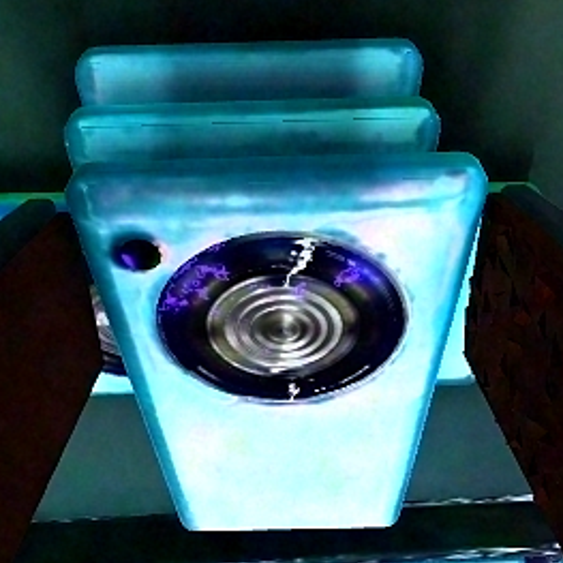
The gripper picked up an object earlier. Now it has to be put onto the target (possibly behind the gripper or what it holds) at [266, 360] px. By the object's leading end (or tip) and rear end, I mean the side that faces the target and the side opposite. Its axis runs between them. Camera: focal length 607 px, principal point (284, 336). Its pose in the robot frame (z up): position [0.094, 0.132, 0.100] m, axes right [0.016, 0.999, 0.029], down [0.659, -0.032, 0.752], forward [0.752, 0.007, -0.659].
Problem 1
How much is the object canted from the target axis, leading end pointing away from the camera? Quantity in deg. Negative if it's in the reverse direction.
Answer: -0.2
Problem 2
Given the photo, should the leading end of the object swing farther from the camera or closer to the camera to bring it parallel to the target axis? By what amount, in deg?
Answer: farther, 0.2 degrees
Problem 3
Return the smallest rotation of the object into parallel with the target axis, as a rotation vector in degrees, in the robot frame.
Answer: [-1, 0, 0]
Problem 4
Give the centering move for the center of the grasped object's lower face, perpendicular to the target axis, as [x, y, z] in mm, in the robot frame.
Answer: [0.1, -3.6, 0.0]
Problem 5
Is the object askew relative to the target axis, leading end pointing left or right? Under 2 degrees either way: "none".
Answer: none
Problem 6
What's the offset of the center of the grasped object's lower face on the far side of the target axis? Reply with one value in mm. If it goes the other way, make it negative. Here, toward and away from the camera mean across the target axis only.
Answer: 0
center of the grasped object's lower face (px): (284, 389)
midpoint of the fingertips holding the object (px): (279, 283)
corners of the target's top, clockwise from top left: (61, 135), (440, 124), (372, 477), (174, 484)
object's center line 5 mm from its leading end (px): (285, 410)
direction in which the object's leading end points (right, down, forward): [-0.01, -0.75, 0.66]
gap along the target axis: 7 mm
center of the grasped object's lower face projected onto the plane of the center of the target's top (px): (283, 359)
